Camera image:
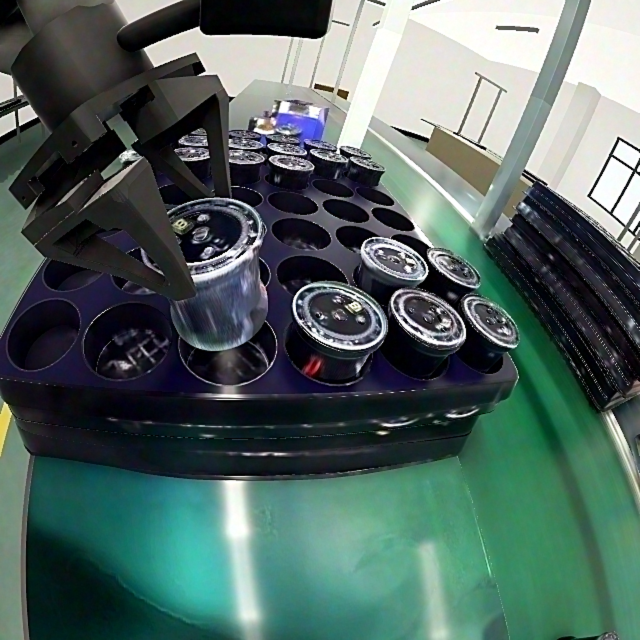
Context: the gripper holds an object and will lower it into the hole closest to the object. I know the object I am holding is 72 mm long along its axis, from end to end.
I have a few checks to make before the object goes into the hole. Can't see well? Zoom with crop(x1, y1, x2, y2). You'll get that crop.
crop(60, 120, 360, 420)
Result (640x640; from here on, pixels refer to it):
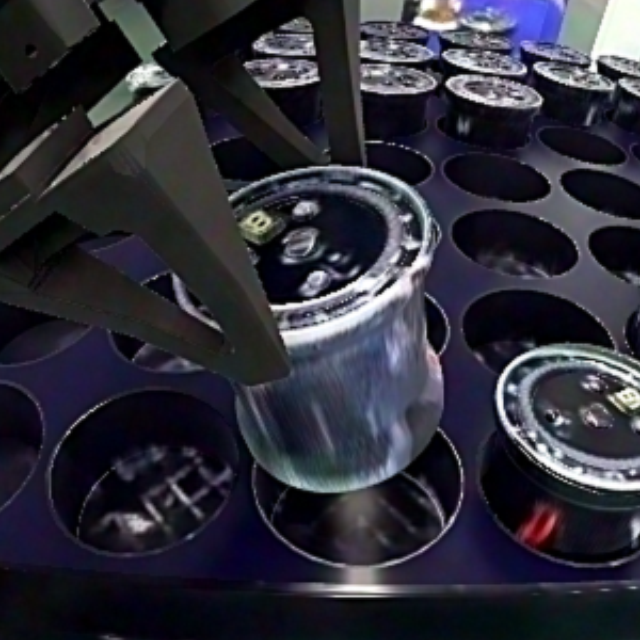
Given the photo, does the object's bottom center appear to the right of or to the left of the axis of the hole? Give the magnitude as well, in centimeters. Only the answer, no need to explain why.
Left, 0.57 cm
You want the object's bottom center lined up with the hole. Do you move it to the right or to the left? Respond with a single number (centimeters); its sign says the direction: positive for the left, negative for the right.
-0.57
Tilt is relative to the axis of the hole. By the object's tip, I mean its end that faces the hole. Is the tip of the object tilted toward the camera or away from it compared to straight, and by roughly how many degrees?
Away from the camera, 7°
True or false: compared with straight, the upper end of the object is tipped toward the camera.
True
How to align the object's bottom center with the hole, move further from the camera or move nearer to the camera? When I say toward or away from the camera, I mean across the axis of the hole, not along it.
Nearer
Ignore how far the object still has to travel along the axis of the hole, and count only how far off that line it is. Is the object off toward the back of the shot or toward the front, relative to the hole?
Toward the back
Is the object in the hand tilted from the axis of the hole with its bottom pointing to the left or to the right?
Right
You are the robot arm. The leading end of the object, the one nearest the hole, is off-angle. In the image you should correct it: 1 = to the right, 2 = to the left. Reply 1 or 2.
2
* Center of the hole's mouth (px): [357, 473]
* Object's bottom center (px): [342, 405]
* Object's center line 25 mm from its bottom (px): [328, 356]
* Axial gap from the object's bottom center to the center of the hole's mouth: 1.78 cm
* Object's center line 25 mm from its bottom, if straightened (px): [343, 349]
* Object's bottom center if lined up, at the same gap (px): [358, 439]
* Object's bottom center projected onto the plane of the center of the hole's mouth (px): [341, 439]
